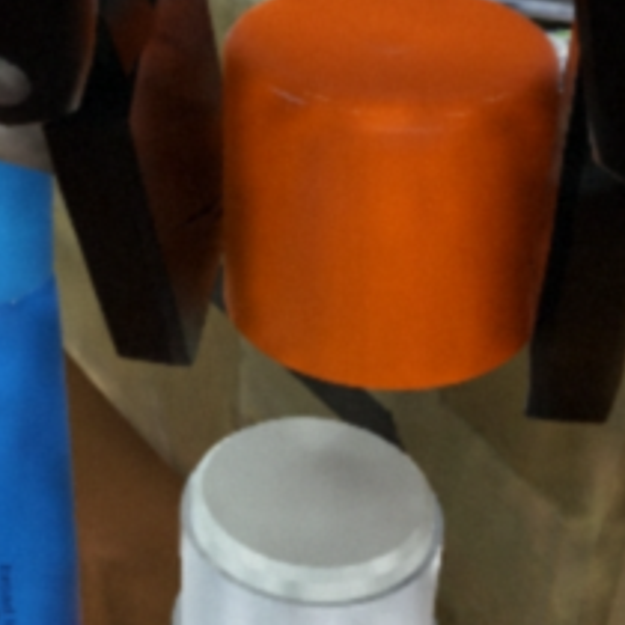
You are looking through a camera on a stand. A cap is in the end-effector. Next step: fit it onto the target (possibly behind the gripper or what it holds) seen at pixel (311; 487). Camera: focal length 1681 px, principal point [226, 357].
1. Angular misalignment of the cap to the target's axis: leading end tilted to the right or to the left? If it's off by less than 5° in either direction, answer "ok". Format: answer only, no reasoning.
ok
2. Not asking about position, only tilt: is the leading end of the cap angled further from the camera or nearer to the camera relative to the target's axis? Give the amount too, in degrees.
3° nearer
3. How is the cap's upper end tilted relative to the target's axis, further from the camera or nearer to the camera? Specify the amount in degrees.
3° further
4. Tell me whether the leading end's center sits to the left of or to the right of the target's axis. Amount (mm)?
4.6 mm right
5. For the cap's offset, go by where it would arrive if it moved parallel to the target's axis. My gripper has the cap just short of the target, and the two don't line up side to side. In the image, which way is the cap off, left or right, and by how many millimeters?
Right, 4.6 mm
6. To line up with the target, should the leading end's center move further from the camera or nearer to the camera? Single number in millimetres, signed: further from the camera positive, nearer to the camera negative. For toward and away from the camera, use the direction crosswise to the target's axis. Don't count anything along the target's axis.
-5.6
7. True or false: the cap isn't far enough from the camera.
False
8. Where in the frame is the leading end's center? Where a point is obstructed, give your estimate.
[378, 301]
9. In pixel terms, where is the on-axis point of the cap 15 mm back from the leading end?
[390, 152]
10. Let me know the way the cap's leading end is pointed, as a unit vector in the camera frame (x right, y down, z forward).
[-0.01, 0.82, 0.57]
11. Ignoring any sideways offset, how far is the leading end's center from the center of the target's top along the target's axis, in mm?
17.9 mm
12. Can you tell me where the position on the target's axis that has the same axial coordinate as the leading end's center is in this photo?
[322, 334]
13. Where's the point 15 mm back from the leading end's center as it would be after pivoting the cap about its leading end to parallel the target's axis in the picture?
[393, 156]
